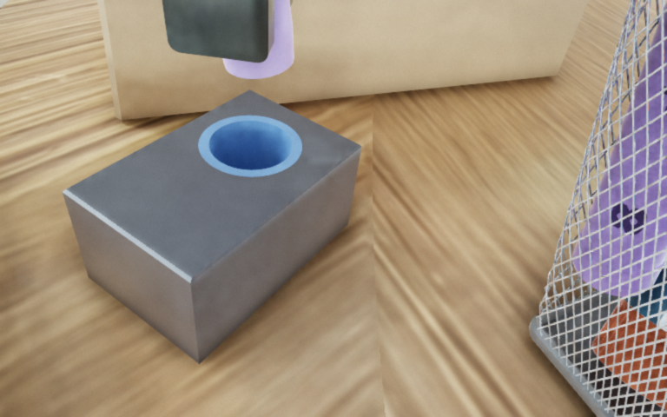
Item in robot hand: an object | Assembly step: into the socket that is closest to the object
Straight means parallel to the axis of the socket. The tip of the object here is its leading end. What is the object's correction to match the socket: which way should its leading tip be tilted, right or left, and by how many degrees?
Left, 9 degrees
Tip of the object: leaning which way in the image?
Right
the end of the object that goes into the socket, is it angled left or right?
right
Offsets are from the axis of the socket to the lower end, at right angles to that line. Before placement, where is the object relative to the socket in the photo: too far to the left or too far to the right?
It's too far to the right.
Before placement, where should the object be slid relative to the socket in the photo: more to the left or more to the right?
It should be slid more to the left.
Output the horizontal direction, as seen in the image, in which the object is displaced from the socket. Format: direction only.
right
